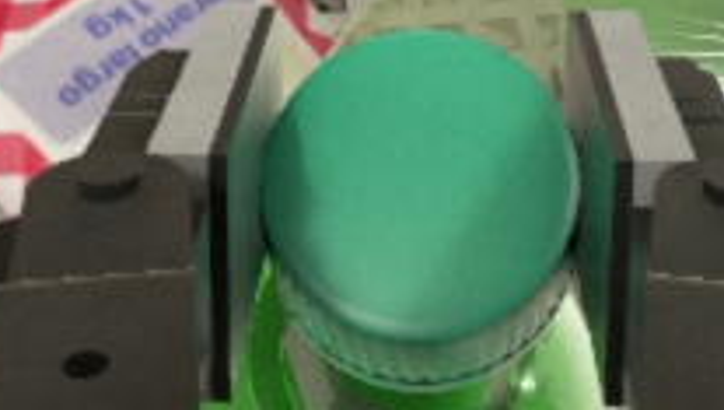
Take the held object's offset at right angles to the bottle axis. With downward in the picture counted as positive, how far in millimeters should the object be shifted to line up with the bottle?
+5 mm
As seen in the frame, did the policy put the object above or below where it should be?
Above
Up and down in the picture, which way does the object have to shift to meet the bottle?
Down
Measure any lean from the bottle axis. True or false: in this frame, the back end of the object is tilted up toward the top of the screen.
False
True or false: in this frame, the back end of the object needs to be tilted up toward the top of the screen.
True
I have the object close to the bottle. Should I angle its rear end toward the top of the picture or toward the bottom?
Top
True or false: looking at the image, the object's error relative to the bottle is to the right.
False
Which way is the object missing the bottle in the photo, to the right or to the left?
It's missing it to the left.
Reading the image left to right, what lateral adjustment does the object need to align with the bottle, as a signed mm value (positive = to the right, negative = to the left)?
+2 mm
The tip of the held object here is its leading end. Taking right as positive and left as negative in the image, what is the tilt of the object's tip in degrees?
14°
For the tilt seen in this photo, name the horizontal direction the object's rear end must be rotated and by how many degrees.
Right, 14°
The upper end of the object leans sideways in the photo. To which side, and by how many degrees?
Left, 14°
